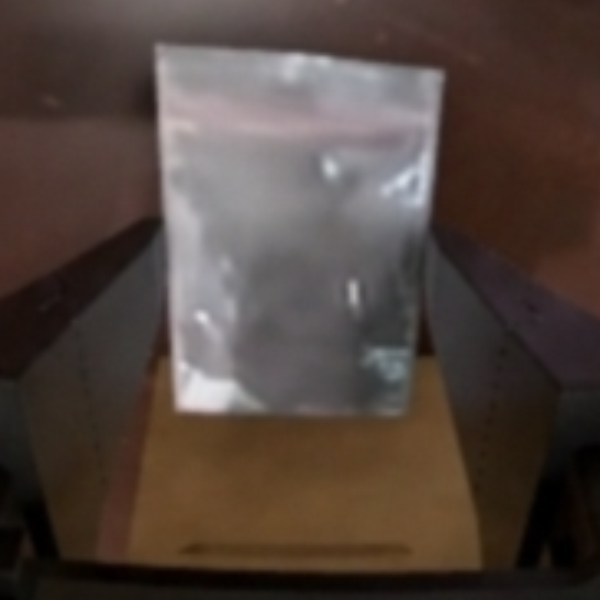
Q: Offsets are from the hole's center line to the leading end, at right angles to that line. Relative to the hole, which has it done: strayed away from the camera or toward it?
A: away
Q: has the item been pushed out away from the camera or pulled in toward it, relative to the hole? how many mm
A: pushed out away from the camera, 16.3 mm
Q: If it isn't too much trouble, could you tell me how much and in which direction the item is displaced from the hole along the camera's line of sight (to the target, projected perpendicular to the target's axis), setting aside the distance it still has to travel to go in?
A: 16.3 mm away from the camera
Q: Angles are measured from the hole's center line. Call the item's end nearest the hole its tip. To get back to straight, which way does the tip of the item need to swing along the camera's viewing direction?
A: Away from the camera
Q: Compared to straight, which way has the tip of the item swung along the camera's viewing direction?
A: Toward the camera
